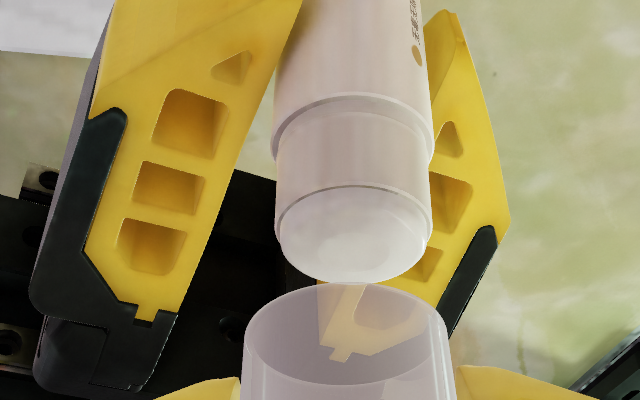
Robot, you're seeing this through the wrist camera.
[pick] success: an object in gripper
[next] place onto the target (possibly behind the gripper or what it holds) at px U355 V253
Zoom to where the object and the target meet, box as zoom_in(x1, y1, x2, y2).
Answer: zoom_in(140, 80, 460, 400)
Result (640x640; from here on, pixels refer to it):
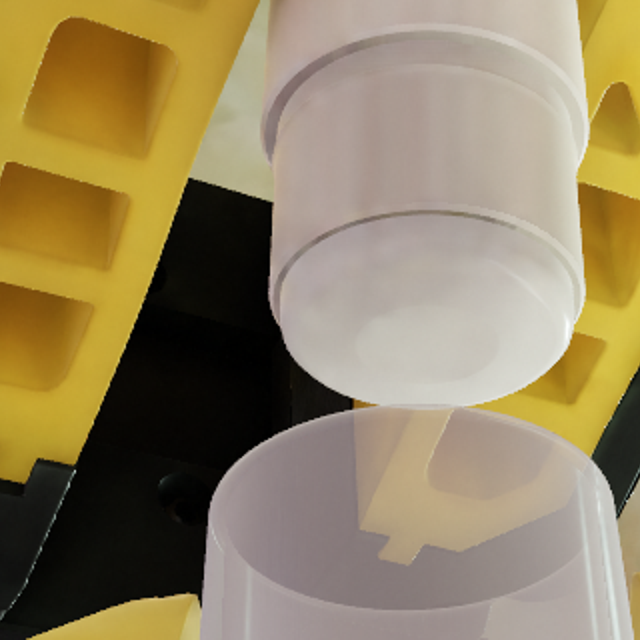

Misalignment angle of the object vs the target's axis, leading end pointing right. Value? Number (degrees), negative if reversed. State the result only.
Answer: 0

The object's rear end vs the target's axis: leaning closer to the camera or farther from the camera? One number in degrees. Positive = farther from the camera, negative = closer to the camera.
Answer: -5

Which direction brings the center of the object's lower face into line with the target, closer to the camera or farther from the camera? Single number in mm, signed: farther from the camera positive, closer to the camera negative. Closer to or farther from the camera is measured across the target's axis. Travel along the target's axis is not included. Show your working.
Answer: Leading end at (410,518), target at (430,346)
Gap along the axis ≈ 14.1 mm
Pushed straight on, it lands at (405,331)
Its miss has a component of 15.5 px closer to the camera
Scale that way ≈ 7.98 px/mm
Offset = 15.5 / 7.98 = 1.9 mm
So: 1.9

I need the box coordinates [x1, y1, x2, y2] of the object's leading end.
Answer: [209, 399, 612, 615]

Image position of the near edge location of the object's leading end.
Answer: (405,400)

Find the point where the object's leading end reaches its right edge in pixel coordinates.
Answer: (613,511)

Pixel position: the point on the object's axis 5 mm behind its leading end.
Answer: (413,589)

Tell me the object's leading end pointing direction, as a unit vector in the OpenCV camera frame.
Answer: [-0.01, -0.75, 0.66]

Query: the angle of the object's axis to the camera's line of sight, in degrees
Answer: 59

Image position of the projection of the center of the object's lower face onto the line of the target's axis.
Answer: (437,531)
